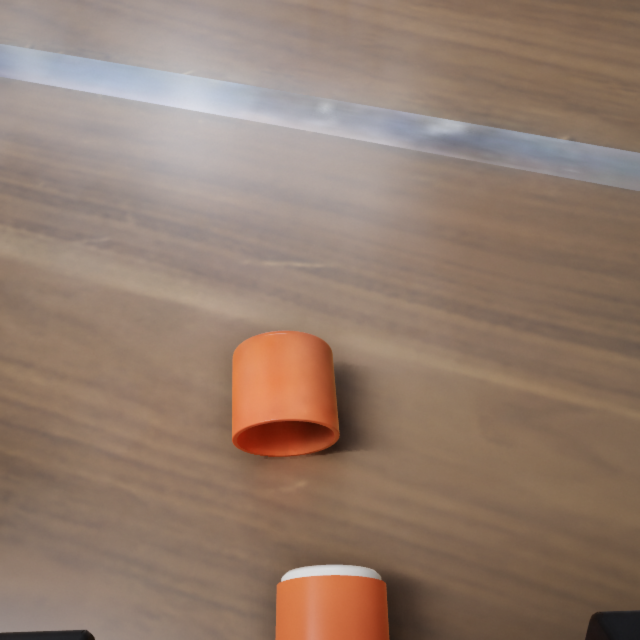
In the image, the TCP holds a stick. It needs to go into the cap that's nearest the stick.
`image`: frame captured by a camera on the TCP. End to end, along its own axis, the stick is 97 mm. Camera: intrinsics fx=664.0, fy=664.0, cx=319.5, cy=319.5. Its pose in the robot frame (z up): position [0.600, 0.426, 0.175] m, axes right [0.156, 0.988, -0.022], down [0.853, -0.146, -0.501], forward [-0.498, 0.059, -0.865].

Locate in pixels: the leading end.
(331, 574)
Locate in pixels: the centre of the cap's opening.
(286, 439)
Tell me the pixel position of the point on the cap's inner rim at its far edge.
(288, 455)
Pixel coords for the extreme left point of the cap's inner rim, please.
(236, 442)
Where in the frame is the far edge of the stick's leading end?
(330, 583)
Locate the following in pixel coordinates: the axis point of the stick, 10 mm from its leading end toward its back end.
(332, 621)
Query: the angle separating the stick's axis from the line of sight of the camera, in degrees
79 deg
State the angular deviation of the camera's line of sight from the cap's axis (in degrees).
70 deg
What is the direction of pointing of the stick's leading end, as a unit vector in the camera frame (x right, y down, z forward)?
[-0.01, -0.85, 0.52]
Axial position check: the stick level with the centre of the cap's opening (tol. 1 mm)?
no
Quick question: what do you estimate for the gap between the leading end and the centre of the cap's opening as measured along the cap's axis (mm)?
33 mm
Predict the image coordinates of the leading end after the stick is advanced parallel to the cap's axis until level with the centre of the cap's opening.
(321, 436)
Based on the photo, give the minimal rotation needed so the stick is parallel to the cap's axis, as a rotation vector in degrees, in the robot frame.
[0, 2, 3]
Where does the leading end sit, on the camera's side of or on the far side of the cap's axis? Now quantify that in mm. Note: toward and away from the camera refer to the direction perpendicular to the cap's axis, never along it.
camera's side, 1 mm
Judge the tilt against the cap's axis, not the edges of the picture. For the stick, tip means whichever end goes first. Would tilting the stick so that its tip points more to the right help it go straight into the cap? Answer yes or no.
no
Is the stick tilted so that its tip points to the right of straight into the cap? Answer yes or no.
yes
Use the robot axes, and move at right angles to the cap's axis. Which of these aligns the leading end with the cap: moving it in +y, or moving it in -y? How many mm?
-y, 9 mm
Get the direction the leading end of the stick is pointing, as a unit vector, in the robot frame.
[-0.99, 0.15, -0.03]
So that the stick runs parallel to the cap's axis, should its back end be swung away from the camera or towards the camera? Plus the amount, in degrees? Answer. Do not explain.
away, 1 deg
